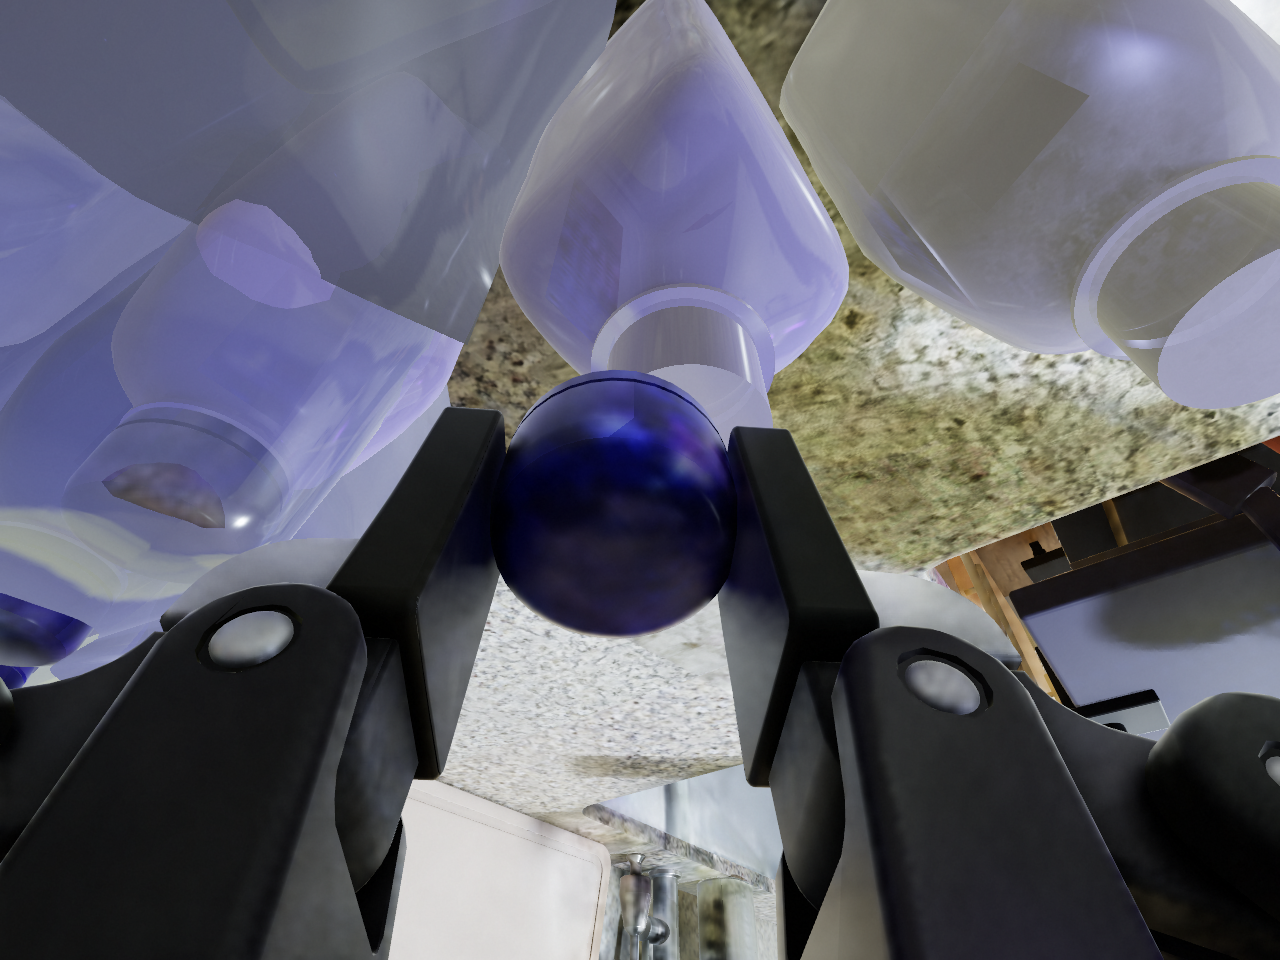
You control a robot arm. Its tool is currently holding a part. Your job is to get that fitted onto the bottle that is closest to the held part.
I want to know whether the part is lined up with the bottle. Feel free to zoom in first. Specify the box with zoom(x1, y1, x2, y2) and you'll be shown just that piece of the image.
zoom(300, 240, 770, 710)
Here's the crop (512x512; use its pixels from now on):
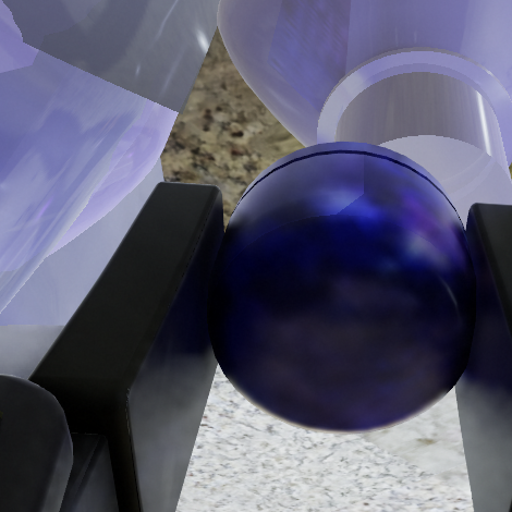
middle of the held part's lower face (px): x=346, y=254
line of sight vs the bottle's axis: 40°
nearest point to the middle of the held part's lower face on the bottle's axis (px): x=424, y=258
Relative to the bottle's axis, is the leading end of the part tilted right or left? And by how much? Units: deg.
left, 1°
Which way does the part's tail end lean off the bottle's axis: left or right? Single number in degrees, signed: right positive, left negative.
1
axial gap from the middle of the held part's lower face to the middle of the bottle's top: 8.9 mm
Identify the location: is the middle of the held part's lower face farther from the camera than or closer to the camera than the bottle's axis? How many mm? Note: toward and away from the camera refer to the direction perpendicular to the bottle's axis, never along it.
closer, 0.7 mm
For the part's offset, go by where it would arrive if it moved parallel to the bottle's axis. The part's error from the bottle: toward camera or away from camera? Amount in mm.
Toward camera, 0.7 mm.
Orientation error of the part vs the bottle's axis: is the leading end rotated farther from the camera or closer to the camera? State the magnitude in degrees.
farther, 15°
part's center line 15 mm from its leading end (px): x=343, y=319
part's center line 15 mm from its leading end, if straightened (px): x=341, y=344
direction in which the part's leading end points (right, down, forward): [-0.01, -0.49, 0.87]
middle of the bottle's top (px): x=421, y=214
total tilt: 15°
